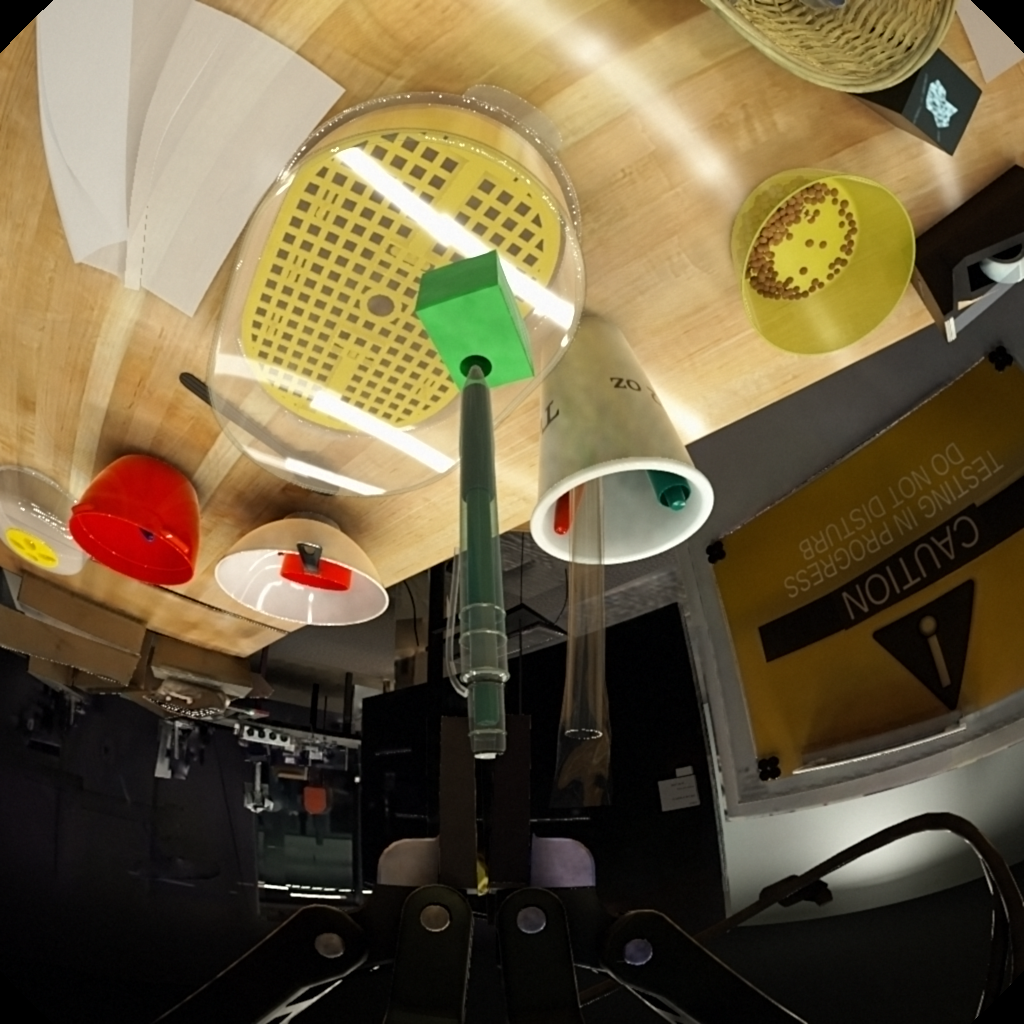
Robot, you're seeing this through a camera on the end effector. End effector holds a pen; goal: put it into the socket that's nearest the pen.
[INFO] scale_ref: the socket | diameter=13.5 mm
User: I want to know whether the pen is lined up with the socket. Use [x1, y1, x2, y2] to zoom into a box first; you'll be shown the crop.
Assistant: [380, 280, 570, 470]
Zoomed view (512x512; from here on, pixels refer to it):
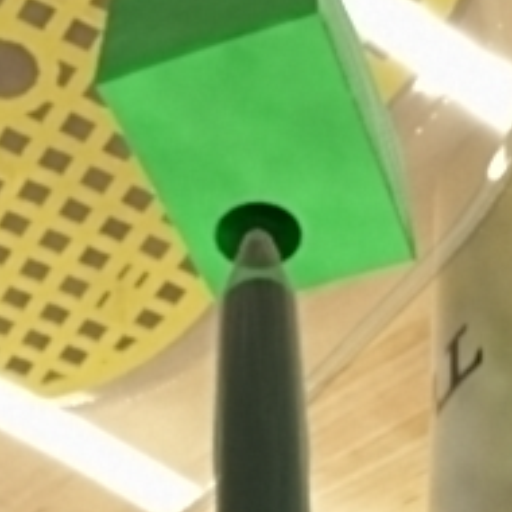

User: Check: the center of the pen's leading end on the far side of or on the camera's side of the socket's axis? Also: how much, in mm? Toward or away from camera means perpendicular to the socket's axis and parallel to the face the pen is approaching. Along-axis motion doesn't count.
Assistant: 8.3 mm to the camera's side

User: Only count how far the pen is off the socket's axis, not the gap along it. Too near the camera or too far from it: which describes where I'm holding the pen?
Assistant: Too near the camera.

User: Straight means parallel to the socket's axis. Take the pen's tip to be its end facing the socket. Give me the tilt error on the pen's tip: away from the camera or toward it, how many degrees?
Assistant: Away from the camera, 7°

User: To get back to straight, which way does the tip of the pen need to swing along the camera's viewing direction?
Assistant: Toward the camera

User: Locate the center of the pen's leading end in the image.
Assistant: (257, 235)

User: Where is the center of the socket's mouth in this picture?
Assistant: (258, 236)

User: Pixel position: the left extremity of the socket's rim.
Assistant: (213, 236)

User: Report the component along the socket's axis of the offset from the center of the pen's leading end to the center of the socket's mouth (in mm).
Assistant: 10.0

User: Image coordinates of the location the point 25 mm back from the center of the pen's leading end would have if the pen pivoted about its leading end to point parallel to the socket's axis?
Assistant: (257, 356)

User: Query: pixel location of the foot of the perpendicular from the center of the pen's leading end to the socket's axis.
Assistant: (257, 278)

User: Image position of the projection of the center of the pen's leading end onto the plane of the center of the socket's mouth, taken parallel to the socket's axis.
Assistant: (257, 193)
